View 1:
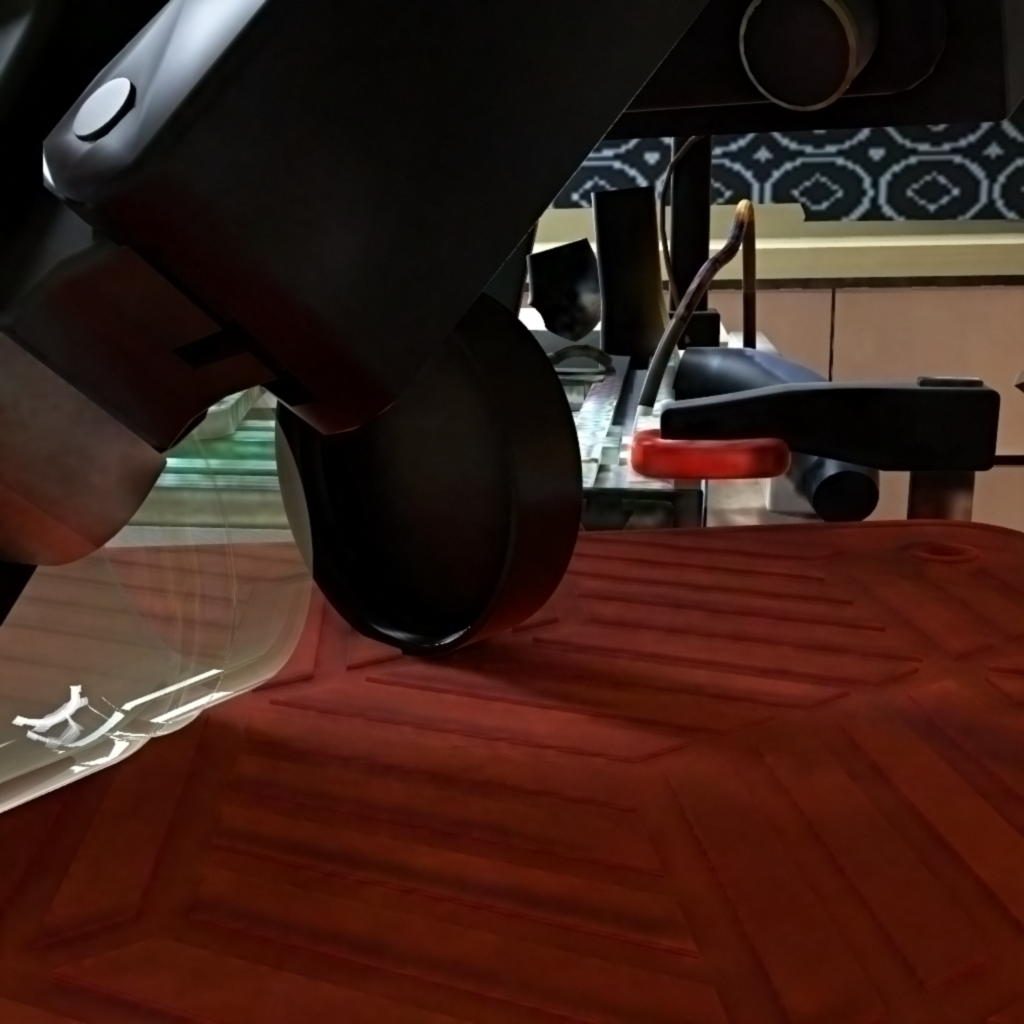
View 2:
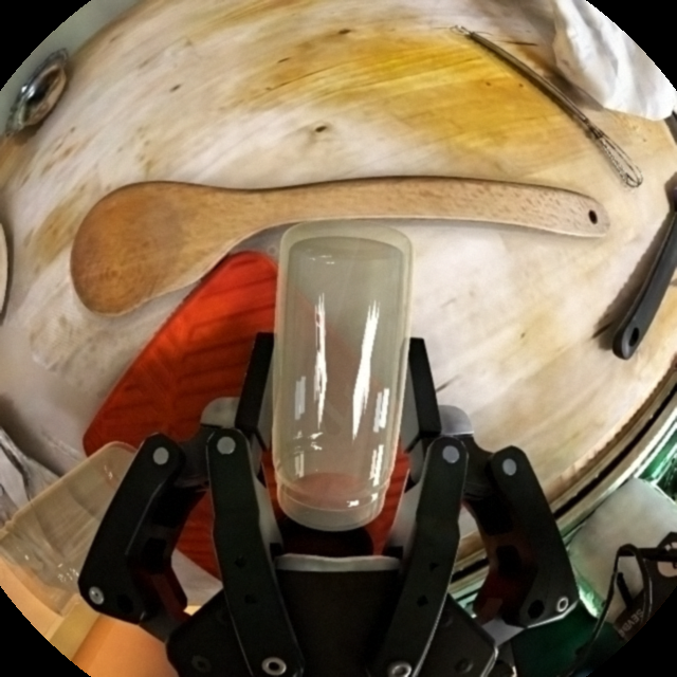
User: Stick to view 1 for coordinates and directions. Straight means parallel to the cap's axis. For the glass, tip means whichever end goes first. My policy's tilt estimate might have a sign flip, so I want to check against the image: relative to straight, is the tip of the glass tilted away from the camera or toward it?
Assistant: The tip is tilted away from the camera.

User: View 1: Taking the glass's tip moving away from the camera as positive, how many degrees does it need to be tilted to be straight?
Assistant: -4°

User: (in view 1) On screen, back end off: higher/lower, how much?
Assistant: Lower, 3°

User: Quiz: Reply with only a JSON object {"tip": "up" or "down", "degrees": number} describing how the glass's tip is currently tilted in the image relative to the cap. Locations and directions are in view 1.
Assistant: {"tip": "up", "degrees": 3}

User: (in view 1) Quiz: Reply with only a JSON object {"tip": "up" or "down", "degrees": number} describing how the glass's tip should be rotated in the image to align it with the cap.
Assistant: {"tip": "down", "degrees": 3}
